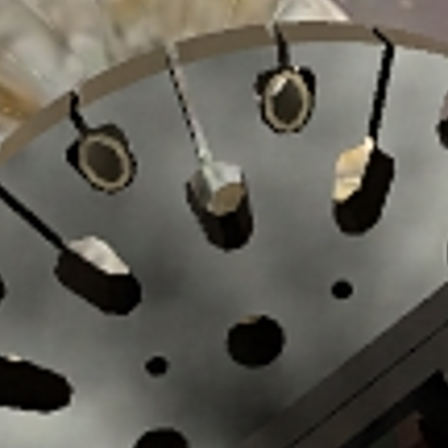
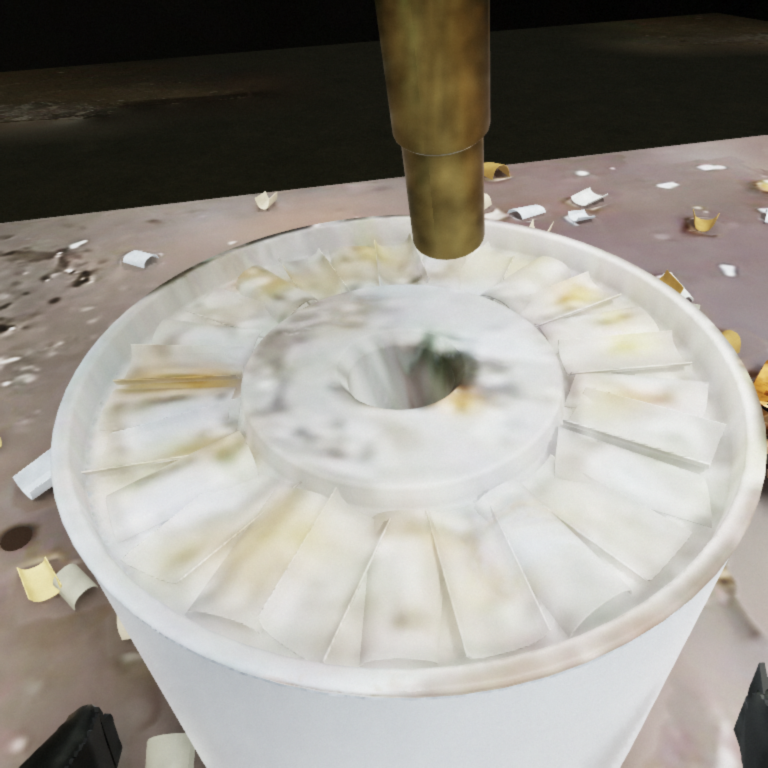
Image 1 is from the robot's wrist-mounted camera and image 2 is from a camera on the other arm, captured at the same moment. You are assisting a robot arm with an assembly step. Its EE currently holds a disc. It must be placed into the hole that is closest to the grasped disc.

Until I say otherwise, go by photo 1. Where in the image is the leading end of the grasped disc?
(236, 207)
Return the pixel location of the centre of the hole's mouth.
(163, 188)
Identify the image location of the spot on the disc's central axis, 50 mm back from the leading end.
(267, 318)
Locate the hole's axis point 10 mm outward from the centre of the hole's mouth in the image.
(172, 198)
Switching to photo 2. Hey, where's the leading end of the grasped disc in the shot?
(448, 236)
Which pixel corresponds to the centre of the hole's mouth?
(400, 366)
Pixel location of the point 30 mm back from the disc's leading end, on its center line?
(437, 76)
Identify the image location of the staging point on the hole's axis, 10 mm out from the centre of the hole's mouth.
(399, 325)
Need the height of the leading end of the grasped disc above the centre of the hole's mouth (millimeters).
25 mm
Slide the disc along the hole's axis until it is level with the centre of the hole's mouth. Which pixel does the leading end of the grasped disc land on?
(445, 345)
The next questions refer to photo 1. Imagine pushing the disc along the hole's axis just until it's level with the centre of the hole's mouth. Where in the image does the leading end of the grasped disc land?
(207, 181)
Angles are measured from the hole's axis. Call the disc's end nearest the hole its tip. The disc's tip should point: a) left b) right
a
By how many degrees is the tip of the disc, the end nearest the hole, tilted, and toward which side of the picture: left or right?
11° to the right
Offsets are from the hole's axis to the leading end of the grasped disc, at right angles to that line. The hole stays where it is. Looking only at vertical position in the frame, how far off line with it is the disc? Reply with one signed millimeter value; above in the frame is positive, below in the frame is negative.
+1 mm
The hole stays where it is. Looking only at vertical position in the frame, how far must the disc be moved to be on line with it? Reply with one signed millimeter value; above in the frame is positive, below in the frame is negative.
-1 mm
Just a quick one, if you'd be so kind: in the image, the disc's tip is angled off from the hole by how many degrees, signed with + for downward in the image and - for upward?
-8°
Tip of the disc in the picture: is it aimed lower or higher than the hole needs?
higher
